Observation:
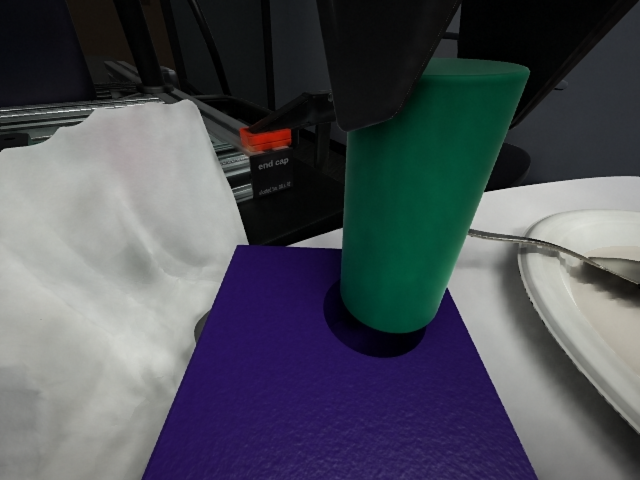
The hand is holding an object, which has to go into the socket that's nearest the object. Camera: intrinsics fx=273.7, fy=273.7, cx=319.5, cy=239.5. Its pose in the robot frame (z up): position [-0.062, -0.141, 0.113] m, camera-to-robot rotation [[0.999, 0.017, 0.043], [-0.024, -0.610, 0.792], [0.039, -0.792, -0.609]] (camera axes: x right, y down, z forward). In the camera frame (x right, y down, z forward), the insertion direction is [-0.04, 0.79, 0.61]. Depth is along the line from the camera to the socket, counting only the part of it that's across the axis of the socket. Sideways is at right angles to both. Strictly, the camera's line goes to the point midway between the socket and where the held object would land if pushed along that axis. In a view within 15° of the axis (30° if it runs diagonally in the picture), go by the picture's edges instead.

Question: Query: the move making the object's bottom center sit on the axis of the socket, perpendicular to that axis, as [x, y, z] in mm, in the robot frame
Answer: [-4.9, -5.1, 0.0]
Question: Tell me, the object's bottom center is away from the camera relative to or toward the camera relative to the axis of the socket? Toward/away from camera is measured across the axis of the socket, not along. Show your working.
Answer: Bottom at (387, 292), socket at (373, 308)
Gap along the axis ≈ 1.5 mm
Pushed straight in, it lands at (386, 295)
Its miss has a component of 16.5 px away from the camera
Scale that way ≈ 2.52 px/mm
Offset = 16.5 / 2.52 = 6.5 mm
=> Away
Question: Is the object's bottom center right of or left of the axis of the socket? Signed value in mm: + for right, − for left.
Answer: +2.6
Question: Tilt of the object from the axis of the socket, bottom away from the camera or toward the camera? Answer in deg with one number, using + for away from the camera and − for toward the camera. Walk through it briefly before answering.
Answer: If it were straight, the object would be seen about 44° from end-on
It's seen about 43° from end-on
Its top leans 44 - 43 = 1° toward the camera, so its bottom points away from the camera
=> +1
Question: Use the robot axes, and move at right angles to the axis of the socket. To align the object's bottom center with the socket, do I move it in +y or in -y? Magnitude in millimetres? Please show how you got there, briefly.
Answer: Move right ≈ -2.6 mm, along [0.92, -0.38, 0.00]
Move away from the camera ≈ -6.5 mm, along [0.38, 0.92, 0.00]
y: -2.6 × -0.38 + -6.5 × 0.92 = -5.0 mm
=> -y, 5.0 mm
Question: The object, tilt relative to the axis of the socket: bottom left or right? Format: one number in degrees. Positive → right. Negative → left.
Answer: +3
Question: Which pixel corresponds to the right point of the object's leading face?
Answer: (438, 305)
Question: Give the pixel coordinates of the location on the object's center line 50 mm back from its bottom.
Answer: (423, 116)
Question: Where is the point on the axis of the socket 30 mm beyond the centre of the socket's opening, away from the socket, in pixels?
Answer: (395, 223)
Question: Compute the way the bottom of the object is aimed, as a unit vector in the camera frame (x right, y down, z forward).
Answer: [0.01, 0.79, 0.61]
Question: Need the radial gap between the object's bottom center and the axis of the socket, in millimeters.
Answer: 7.0 mm
